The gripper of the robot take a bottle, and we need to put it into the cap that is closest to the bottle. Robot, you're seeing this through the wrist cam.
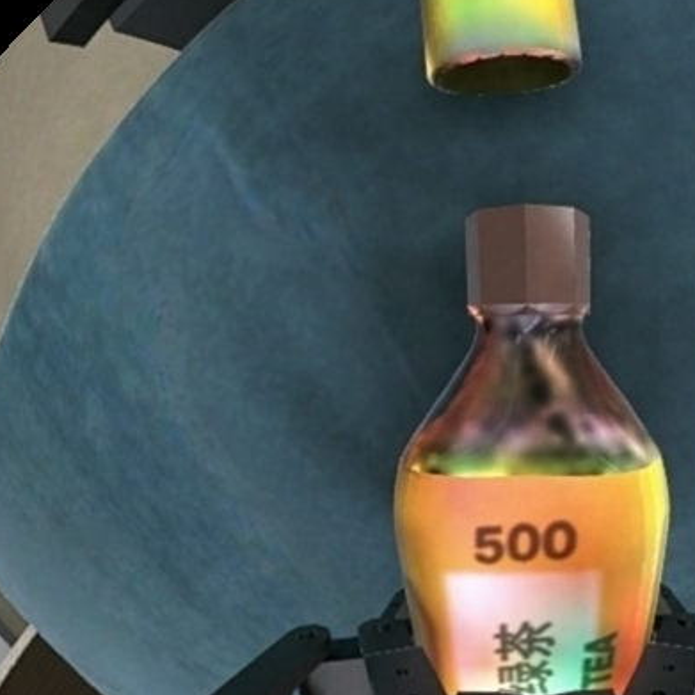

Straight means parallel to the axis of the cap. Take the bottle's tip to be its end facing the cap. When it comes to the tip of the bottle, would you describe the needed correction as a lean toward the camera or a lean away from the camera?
Toward
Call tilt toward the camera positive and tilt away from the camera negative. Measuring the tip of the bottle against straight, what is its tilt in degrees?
-8.9°
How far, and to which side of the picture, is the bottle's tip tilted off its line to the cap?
3.7° to the right
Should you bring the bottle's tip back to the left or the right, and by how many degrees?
The left, 3.7°
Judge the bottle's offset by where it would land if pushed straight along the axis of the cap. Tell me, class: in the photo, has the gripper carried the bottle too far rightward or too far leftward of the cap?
It has carried it too far rightward.
